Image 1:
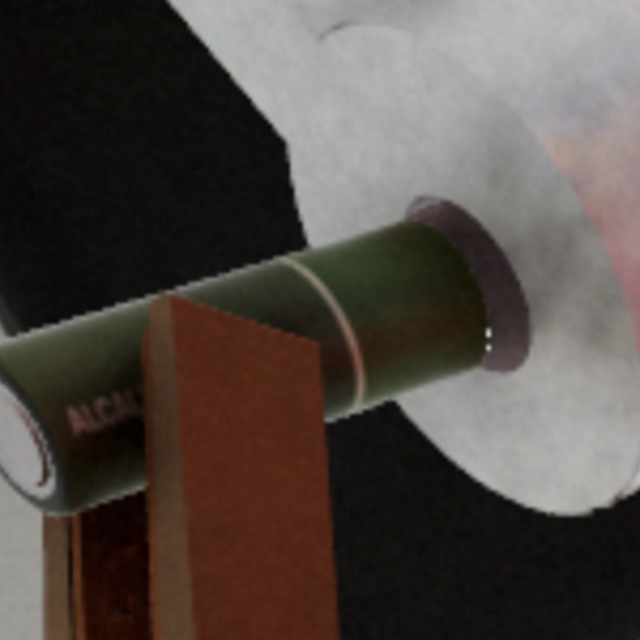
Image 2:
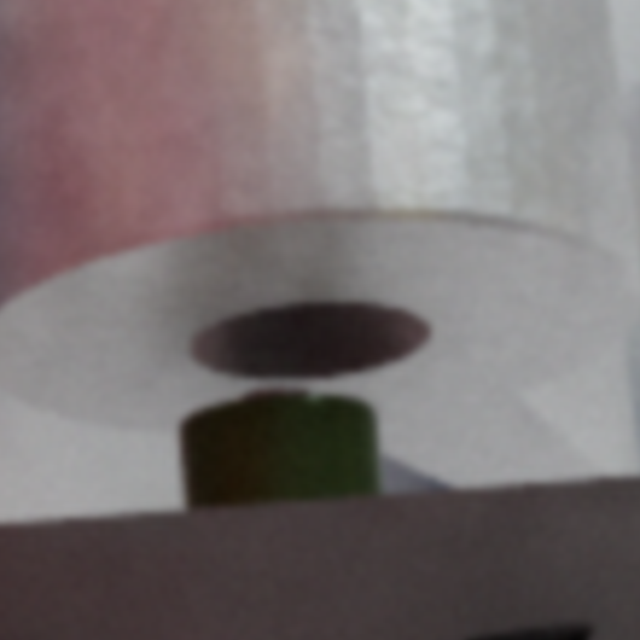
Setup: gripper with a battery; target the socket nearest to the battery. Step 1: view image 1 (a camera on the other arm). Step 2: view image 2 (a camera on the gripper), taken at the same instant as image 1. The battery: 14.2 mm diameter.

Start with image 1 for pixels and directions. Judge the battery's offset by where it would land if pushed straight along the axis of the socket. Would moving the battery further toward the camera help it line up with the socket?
No
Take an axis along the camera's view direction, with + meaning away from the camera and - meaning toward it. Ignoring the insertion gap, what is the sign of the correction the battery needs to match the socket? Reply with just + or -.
+
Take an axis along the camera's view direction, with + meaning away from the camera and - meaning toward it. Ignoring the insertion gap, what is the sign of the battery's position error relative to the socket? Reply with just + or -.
-
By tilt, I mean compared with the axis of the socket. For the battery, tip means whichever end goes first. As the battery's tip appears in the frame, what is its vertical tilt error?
Tip tilted down
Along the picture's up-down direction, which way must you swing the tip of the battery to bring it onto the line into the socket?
Upward
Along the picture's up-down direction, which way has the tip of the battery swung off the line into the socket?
Downward
